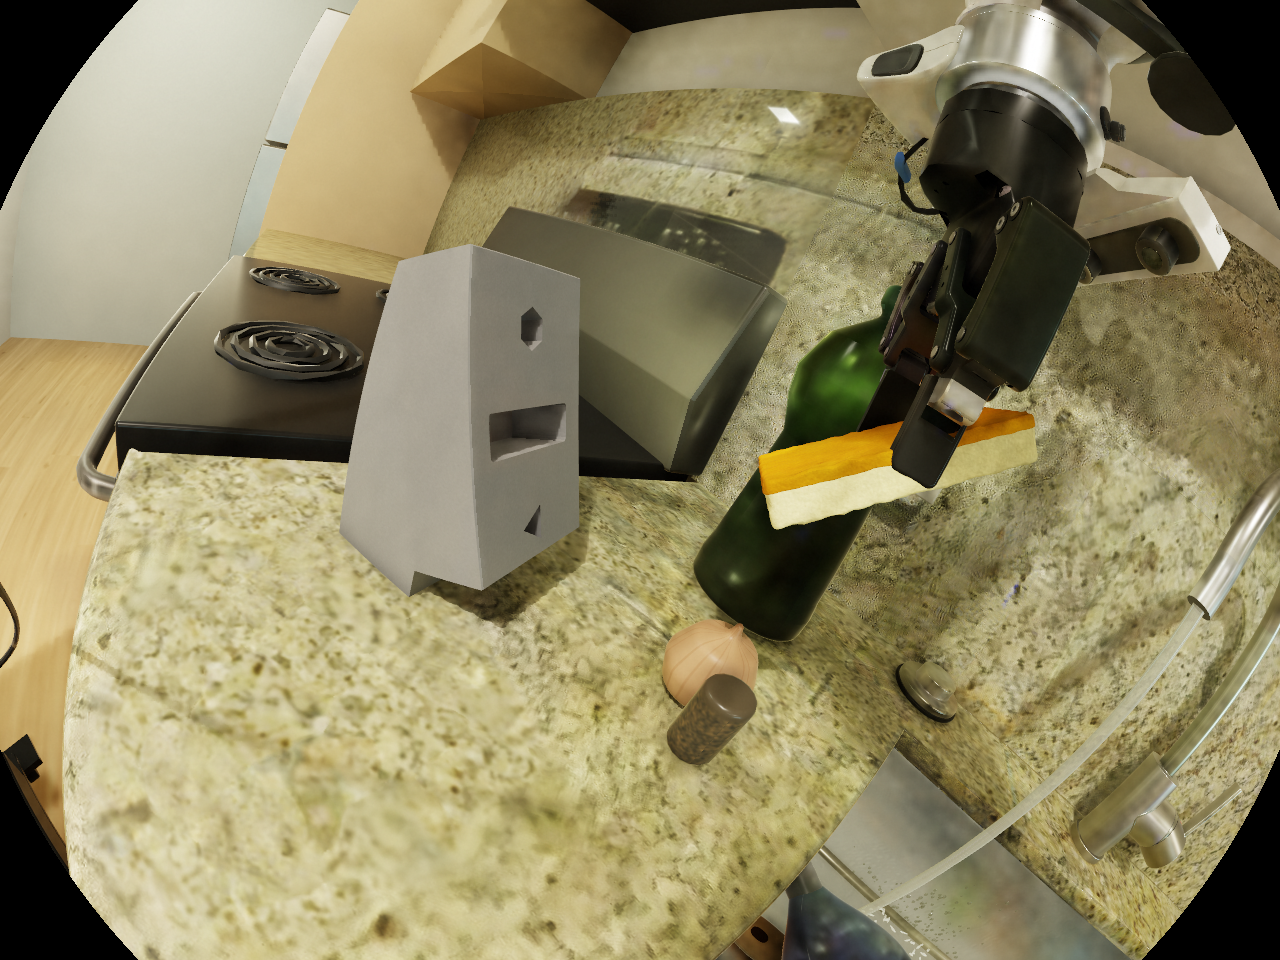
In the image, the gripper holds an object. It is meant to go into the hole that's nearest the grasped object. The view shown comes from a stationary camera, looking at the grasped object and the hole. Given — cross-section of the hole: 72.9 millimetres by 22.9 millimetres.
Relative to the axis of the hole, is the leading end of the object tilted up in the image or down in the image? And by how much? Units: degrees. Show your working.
Leading end at [762, 487]
50 mm back along its center line: [872, 461]
If it were straight, that would be at [875, 499]
The difference has a component of 37.8 px up in the image
At about 2.34 px/mm, that's 37.8 / 2.34 = 16.2 mm
Its rear end leans asin(16.2 / 50) = 19° that way, so its leading end points down in the image
Answer: Down, 19 deg
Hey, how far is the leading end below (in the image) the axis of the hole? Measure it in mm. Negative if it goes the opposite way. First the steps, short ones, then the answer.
Leading end at [762, 487], hole at [532, 429]
Gap along the axis ≈ 118.8 mm
Pushed straight in, it lands at [527, 463]
Its miss has a component of 34.3 px down in the image
Scale that way ≈ 1.93 px/mm
Offset = 34.3 / 1.93 = 17.8 mm
Answer: 17.8
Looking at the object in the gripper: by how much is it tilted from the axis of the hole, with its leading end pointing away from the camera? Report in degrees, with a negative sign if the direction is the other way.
-4
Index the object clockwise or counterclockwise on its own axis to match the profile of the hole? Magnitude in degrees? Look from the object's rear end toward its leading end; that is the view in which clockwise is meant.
Counterclockwise, 1 deg
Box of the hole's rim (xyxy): [488, 402, 566, 463]
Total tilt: 19 deg
